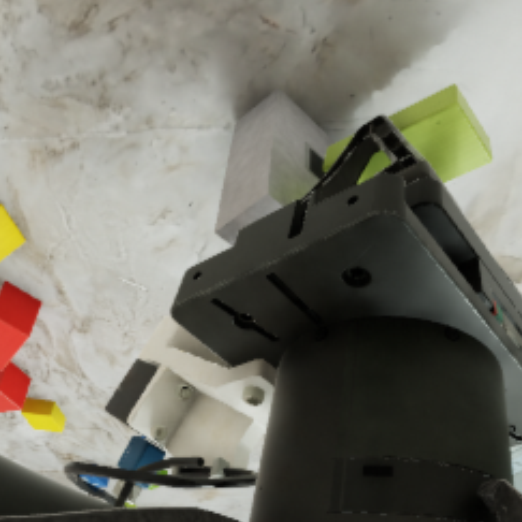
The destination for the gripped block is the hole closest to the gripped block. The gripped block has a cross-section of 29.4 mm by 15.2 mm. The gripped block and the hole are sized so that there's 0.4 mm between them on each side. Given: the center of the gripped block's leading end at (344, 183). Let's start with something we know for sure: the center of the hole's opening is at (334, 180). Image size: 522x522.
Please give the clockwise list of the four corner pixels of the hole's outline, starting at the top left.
(309, 147), (355, 190), (358, 214), (309, 170)
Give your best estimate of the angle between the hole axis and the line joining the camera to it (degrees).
68 deg
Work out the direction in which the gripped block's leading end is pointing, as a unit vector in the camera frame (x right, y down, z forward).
[-0.83, 0.39, 0.40]
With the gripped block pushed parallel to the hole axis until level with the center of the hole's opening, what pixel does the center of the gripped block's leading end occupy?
(335, 189)
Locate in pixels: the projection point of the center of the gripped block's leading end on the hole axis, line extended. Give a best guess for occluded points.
(343, 174)
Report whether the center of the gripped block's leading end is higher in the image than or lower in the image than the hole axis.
lower
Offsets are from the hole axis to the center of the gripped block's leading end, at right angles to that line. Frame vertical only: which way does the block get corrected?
Toward the top
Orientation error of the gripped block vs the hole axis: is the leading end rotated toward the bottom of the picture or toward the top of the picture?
up
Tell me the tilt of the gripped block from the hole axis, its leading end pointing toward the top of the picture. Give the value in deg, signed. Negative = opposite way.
8
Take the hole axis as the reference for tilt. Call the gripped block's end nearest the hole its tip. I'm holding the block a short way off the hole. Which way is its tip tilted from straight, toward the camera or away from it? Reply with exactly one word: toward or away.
away
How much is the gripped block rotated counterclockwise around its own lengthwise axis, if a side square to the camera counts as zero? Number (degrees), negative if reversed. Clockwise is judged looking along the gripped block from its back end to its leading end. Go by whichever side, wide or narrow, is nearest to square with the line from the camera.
31
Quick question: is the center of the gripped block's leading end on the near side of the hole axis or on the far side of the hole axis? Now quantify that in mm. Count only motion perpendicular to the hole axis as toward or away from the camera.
Hard to tell from this view: probably between 6.0 mm to the near side and 5.0 mm to the far side. A closer look or another angle would help.
